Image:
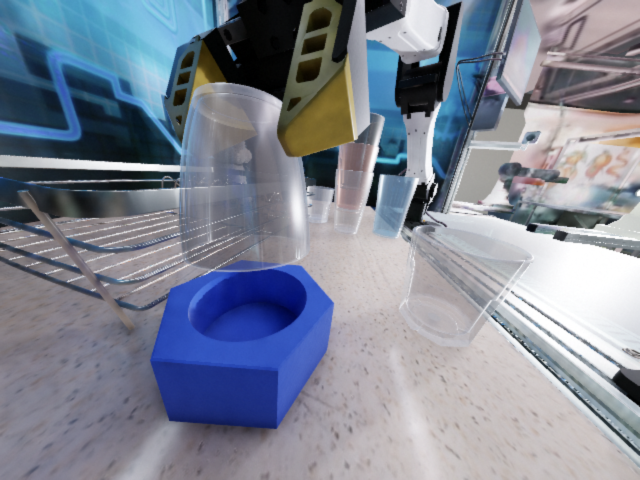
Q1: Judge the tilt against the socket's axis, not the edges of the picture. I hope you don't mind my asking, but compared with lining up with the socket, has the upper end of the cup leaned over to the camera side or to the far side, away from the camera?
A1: Far side
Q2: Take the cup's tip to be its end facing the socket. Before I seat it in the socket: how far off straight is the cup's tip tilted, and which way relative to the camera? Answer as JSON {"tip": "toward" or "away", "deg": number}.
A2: {"tip": "toward", "deg": 7}
